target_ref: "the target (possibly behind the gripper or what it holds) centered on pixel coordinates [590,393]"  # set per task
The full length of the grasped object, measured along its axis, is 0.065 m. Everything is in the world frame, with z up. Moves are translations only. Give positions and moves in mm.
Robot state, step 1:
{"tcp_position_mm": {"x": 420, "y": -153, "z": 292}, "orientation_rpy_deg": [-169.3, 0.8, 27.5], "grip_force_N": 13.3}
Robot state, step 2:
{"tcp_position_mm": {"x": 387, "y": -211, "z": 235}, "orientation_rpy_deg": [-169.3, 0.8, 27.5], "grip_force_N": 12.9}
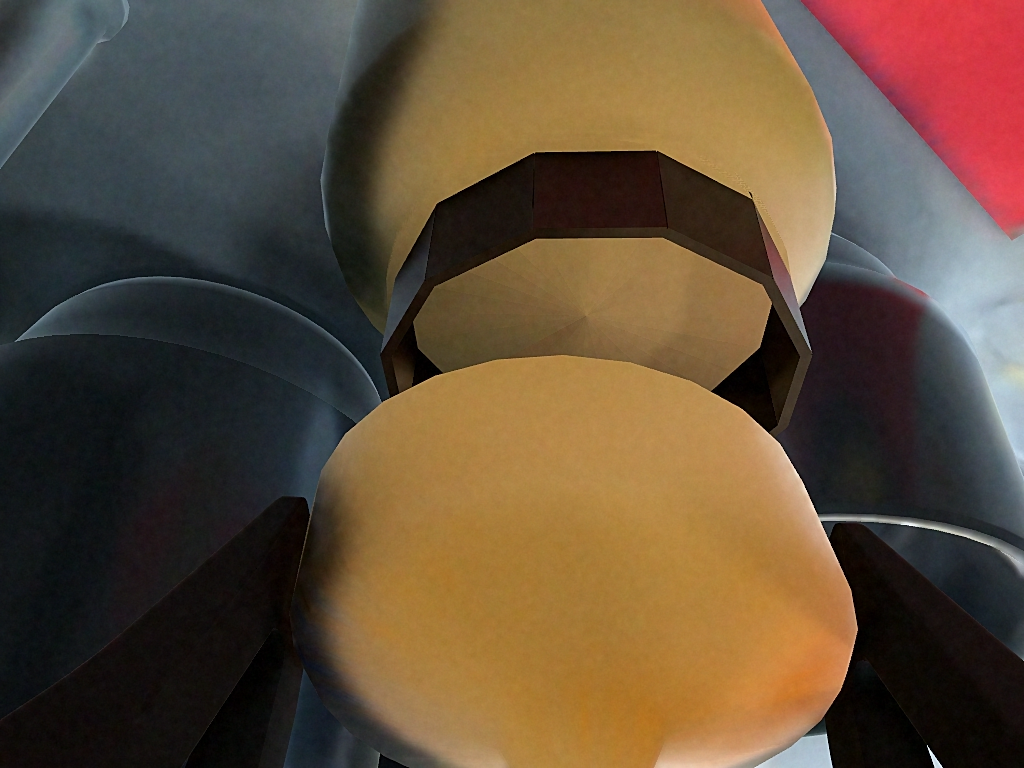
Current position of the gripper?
{"x": 387, "y": -211, "z": 235}
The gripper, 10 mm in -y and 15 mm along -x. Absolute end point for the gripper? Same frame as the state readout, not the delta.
{"x": 372, "y": -221, "z": 235}
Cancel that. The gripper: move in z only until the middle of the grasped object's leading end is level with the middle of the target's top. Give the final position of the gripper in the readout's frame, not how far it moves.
{"x": 387, "y": -211, "z": 217}
